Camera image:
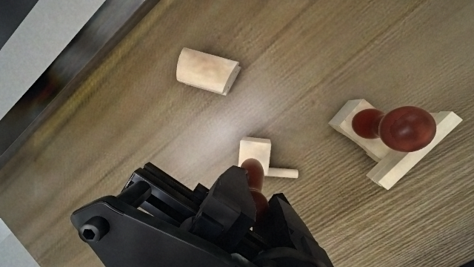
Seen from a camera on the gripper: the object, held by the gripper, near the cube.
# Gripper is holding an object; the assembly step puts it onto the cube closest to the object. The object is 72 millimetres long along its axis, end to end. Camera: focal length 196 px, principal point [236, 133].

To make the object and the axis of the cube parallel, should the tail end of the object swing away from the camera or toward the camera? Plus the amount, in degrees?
0°
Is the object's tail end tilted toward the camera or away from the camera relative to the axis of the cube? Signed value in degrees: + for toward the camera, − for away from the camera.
0
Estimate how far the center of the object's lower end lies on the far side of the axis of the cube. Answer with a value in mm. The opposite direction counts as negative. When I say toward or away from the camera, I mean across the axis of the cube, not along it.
3
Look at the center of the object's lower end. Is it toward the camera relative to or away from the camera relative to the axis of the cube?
away
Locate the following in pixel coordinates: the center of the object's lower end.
[251, 167]
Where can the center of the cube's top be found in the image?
[254, 158]
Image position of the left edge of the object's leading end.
[241, 166]
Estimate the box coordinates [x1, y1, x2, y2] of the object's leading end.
[241, 157, 262, 178]
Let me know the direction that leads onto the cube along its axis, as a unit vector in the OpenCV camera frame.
[0.13, -0.13, 0.98]
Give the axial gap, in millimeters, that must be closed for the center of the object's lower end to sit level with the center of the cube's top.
Unclear when looking along the axis: probably 8 to 27 mm. A side view would help.
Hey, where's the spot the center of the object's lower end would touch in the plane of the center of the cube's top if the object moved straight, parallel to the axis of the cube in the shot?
[252, 161]
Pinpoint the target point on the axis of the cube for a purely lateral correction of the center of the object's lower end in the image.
[252, 164]
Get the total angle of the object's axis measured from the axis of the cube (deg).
4°
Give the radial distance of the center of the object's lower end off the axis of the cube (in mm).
3 mm
